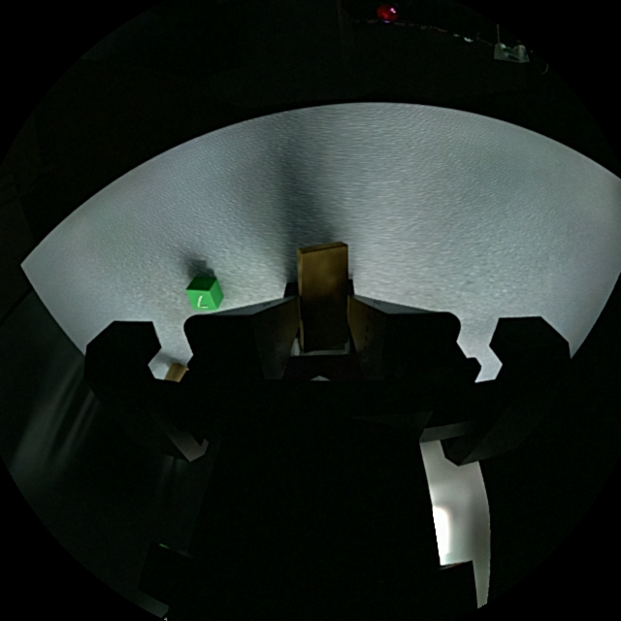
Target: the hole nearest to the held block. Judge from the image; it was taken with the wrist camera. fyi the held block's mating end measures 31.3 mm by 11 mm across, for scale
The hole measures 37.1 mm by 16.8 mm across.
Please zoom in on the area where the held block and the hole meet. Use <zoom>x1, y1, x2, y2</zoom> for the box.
<zoom>220, 210, 390, 380</zoom>
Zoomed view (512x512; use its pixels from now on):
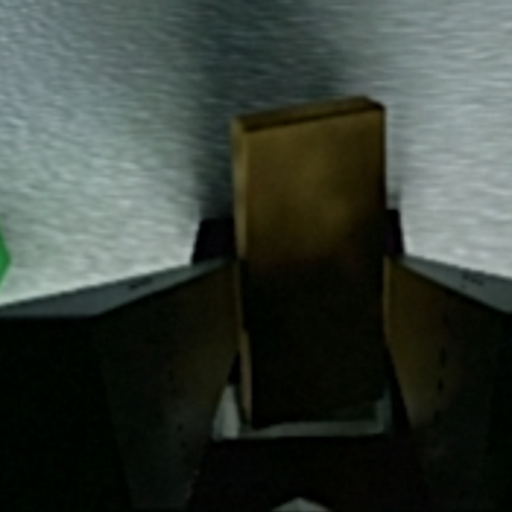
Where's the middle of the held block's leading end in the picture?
(312, 403)
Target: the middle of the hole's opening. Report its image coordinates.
(302, 408)
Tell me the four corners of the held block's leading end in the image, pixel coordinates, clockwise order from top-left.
(241, 404), (367, 376), (384, 401), (252, 432)
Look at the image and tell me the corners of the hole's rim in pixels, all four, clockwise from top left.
(229, 384), (379, 379), (382, 433), (221, 437)
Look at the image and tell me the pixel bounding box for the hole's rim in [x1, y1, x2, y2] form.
[221, 379, 382, 437]
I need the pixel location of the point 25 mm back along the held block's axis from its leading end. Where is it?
(306, 308)
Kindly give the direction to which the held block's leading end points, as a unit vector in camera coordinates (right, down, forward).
[0.08, 0.87, 0.48]
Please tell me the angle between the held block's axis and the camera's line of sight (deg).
53
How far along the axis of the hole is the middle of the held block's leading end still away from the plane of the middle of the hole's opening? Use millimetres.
4.7 mm
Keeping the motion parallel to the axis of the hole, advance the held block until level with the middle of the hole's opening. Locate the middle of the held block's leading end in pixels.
(314, 416)
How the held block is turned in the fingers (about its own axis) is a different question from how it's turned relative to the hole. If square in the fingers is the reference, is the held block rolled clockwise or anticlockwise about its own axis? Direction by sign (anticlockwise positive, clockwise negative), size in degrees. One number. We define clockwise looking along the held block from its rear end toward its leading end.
19
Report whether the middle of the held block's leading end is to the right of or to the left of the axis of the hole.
Right
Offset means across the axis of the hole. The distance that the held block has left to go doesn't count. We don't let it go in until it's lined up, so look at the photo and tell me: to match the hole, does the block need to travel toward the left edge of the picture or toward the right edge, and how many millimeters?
Toward the left edge, 2.5 mm
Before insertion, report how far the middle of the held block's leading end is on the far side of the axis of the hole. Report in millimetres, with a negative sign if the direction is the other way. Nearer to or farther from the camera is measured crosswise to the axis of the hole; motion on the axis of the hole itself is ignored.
-2.9
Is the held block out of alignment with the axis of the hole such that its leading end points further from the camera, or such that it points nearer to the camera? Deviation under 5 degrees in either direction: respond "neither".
Nearer
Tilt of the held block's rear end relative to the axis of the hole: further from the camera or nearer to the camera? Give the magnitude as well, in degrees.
12 degrees further
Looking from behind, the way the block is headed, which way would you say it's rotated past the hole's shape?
Counterclockwise.
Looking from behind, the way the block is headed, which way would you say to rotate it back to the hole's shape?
Clockwise.
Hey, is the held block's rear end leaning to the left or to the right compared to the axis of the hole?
Right
